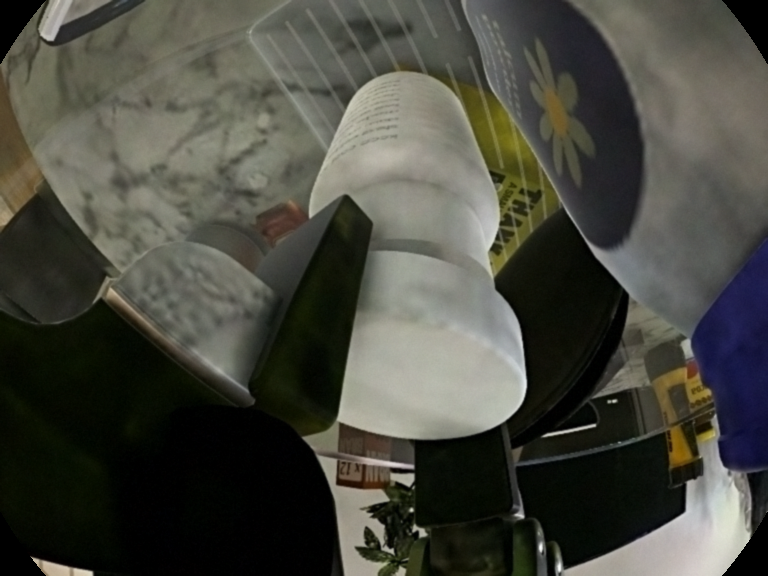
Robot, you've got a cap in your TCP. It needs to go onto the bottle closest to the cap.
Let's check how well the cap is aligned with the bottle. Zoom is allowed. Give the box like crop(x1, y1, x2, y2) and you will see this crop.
crop(250, 120, 590, 460)
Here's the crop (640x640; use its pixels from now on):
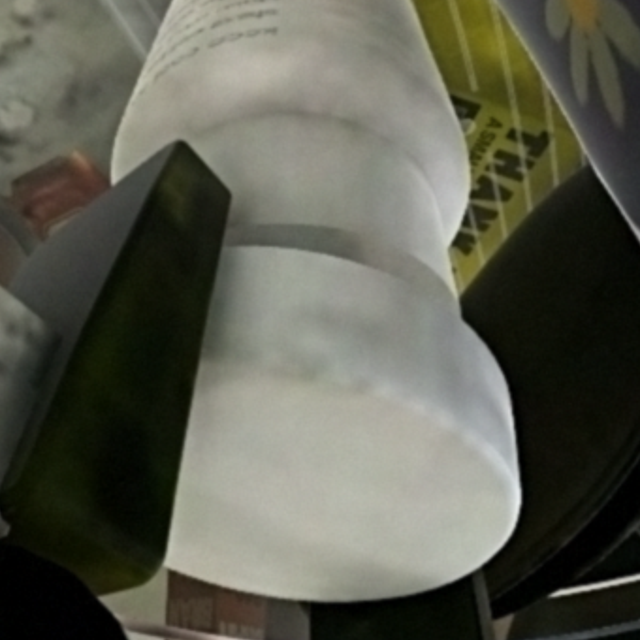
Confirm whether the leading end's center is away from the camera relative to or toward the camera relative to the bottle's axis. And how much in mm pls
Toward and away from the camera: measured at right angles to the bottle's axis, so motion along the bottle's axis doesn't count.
Toward, 1.9 mm
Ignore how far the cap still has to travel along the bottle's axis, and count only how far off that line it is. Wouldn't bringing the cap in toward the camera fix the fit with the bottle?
No
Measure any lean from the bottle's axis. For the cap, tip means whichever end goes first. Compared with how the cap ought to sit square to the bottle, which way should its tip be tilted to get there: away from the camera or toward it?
Toward it
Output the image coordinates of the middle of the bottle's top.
(288, 346)
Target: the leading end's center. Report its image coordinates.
(283, 425)
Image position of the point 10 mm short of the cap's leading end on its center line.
(265, 509)
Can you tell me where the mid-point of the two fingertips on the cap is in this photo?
(280, 374)
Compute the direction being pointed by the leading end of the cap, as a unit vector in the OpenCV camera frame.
[0.20, -0.69, 0.70]
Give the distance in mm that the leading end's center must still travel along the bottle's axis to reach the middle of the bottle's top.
11.0 mm
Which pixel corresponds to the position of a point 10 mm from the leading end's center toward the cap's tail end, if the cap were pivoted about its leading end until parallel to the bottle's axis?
(279, 517)
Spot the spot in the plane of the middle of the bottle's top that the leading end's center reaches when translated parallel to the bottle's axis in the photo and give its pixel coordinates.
(286, 337)
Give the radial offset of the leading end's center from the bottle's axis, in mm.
1.9 mm
